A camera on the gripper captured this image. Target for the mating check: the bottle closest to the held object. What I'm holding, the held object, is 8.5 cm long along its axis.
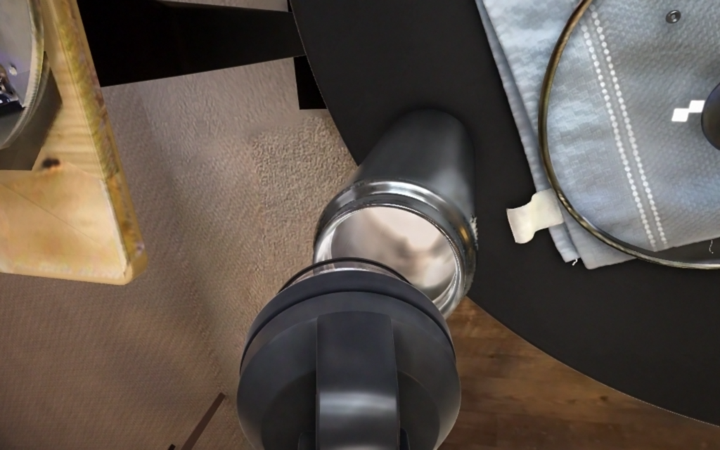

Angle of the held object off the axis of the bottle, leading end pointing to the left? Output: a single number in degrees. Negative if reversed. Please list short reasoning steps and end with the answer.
Leading end at [347, 326]
50 mm back along its center line: [350, 418]
If it were straight, that would be at [310, 418]
The difference has a component of 38.1 px to the right
At about 3.09 px/mm, that's 38.1 / 3.09 = 12.3 mm
Its back end leans asin(12.3 / 50) = 14° that way, so its leading end points to the left
So: 14
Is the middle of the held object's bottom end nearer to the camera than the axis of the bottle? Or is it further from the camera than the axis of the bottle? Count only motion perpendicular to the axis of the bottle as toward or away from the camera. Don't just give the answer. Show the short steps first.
Leading end at [347, 326], bottle at [385, 275]
Gap along the axis ≈ 31.5 mm
Pushed straight in, it lands at [363, 287]
Its miss has a component of 19.3 px further from the camera
Scale that way ≈ 1.74 px/mm
Offset = 19.3 / 1.74 = 11.1 mm
So: further
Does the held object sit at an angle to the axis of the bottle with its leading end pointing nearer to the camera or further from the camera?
further
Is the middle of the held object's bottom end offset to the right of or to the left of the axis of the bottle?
left
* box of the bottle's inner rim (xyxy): [316, 207, 460, 335]
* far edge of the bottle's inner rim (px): [364, 329]
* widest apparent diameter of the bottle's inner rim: 146 px
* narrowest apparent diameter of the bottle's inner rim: 124 px
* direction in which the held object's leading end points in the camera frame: [-0.05, -0.38, 0.92]
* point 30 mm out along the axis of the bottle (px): [373, 311]
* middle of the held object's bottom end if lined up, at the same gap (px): [372, 313]
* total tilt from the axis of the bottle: 16°
